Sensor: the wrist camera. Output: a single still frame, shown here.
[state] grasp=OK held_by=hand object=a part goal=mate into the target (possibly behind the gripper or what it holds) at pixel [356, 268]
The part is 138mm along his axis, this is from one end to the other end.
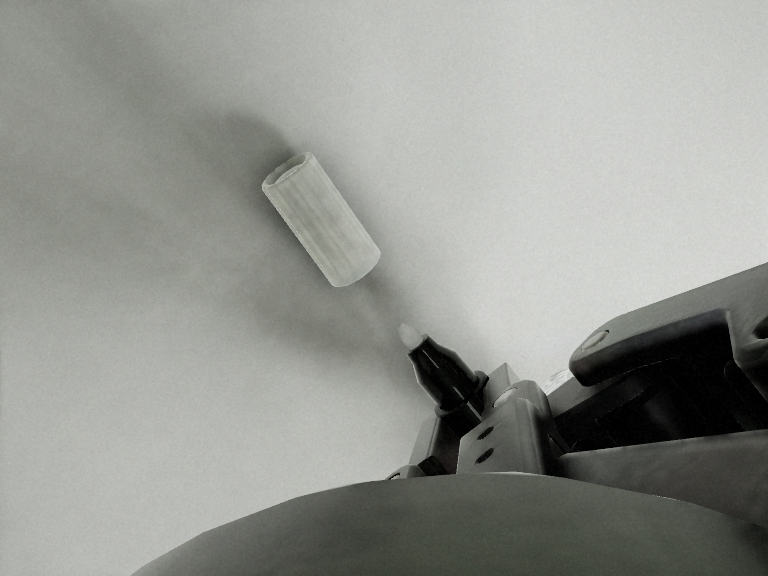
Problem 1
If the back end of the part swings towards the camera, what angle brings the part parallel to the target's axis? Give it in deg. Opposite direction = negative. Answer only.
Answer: -15.3

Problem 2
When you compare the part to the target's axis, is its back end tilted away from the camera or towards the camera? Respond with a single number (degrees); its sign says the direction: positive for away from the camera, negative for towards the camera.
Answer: -15.3

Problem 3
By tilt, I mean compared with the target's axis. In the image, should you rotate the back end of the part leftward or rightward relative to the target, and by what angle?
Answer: Leftward, 5.4°

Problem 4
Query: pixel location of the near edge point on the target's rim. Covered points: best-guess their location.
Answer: (362, 276)

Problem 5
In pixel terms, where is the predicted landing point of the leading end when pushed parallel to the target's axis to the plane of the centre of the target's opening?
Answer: (368, 281)

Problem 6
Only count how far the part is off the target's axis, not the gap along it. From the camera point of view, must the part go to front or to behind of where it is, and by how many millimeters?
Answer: To behind, 9.9 mm

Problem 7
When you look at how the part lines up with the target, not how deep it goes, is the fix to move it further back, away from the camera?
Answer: Yes

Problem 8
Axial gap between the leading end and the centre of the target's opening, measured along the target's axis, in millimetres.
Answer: 12.8 mm

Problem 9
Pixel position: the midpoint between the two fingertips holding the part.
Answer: (491, 425)

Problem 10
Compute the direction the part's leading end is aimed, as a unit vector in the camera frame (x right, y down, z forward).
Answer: [-0.64, -0.74, -0.18]

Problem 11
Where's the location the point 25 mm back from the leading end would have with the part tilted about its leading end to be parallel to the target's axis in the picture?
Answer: (453, 399)

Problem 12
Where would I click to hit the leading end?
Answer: (399, 323)

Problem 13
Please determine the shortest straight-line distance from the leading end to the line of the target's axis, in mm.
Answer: 9.9 mm
